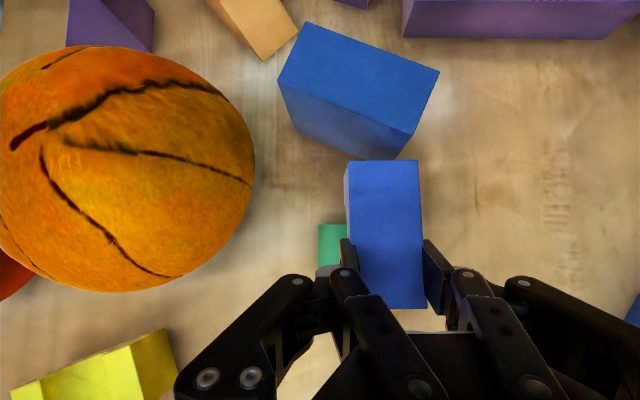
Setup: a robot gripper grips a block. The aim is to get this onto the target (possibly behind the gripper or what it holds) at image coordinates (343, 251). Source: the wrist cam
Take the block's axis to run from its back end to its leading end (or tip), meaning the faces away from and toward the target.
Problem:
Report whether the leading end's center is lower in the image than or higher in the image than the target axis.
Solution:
Higher
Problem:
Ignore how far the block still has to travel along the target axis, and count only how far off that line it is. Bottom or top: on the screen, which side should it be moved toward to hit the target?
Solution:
bottom
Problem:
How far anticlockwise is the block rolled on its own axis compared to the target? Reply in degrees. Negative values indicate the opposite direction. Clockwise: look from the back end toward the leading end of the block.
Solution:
0.9
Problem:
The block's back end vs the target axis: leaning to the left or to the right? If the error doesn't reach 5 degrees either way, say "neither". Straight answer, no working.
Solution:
neither
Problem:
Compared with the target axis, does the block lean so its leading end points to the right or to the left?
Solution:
Left
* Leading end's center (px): (374, 235)
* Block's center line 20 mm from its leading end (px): (380, 233)
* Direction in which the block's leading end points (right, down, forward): [0.00, 0.15, 0.99]
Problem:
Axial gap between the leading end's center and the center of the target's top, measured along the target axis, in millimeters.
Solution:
Hard to tell when looking along the axis: probably 0 to 22 mm. A side view would help.
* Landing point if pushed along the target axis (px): (372, 235)
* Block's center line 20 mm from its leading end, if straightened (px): (378, 234)
